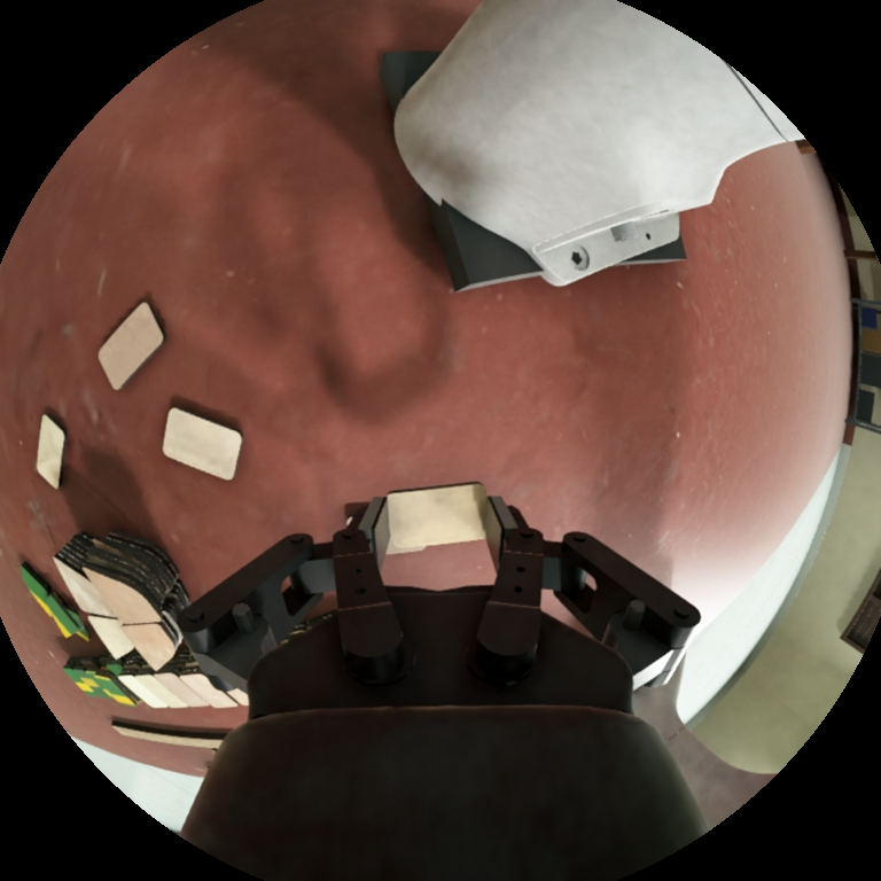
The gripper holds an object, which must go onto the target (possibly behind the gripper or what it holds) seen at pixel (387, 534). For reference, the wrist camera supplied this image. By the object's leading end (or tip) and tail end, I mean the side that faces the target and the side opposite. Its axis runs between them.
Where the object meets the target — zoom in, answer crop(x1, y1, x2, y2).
crop(280, 370, 550, 640)
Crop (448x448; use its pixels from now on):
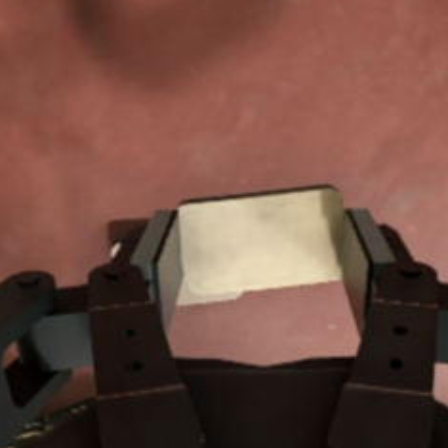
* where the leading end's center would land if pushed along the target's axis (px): (235, 194)
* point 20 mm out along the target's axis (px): (188, 303)
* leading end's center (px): (261, 237)
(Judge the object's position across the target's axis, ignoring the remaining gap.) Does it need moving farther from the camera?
Yes.
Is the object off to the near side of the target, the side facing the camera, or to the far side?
near
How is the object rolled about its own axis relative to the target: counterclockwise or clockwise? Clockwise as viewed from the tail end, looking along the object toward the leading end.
counterclockwise
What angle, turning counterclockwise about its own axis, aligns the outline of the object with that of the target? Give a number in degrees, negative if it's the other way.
-7
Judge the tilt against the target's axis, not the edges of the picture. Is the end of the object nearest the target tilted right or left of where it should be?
right
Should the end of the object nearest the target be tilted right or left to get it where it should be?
left
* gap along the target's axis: 34 mm
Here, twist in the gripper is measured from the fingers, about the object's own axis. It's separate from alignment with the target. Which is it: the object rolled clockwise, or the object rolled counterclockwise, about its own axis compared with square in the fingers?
counterclockwise
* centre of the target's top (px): (179, 273)
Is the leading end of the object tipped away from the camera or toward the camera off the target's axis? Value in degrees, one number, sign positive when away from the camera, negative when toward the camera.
10
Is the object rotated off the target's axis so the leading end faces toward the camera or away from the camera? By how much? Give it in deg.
away, 10 deg
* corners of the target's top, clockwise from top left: (109, 243), (244, 231), (243, 298), (117, 311)
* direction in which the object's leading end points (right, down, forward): [-0.01, -0.17, 0.99]
